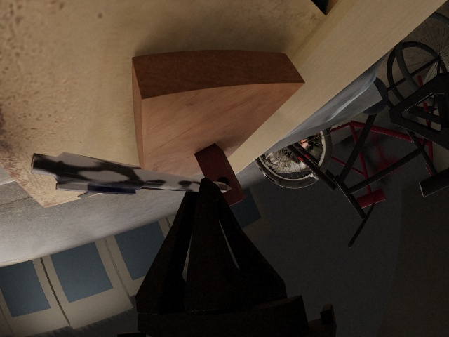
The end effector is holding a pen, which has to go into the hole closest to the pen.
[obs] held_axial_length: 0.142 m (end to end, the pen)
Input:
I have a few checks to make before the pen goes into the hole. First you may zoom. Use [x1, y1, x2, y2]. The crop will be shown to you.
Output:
[190, 140, 290, 240]
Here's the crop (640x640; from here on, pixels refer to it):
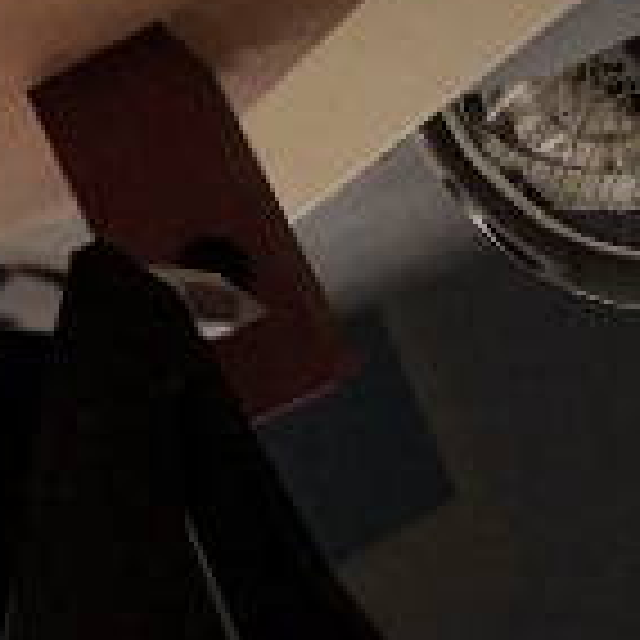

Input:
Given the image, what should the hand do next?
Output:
Swing the pen's tail end 15.2° to the right and 2.0° toward the bottom of the picture, pivoting on its leading end. Move the pen 7 mm to the left and 5 mm toward the top of the picture. Then push it straight in.
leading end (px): (263, 311)
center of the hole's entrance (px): (211, 274)
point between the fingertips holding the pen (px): (84, 288)
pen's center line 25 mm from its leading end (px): (172, 302)
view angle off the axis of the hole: 11.1°
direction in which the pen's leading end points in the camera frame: [0.43, 0.13, 0.89]

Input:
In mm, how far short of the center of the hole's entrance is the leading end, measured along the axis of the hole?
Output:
Unclear when looking along the axis: roughly 0 to 9 mm. A look from the side would settle it.
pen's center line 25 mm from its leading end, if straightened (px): (229, 310)
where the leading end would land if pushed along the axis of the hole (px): (266, 311)
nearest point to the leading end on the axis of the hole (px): (207, 274)
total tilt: 15.3°
